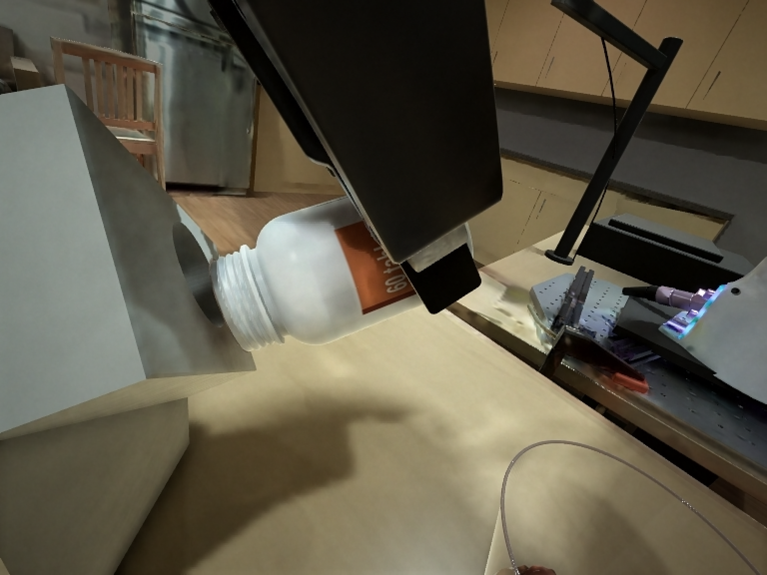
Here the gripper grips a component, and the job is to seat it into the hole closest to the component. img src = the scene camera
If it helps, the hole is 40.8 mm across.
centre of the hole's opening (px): [201, 275]
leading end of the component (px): [231, 306]
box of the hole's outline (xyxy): [172, 221, 224, 327]
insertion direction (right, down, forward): [-0.91, 0.33, -0.23]
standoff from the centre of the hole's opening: 6.6 mm
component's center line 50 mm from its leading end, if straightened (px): [359, 262]
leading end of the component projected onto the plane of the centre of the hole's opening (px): [212, 312]
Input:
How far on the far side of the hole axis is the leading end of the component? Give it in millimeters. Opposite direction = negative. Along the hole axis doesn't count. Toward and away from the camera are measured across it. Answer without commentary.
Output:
-5.3
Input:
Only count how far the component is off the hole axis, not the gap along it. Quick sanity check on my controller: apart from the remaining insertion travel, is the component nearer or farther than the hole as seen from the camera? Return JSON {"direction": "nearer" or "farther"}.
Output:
{"direction": "nearer"}
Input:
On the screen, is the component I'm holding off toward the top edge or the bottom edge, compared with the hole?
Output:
bottom
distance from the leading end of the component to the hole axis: 15.1 mm
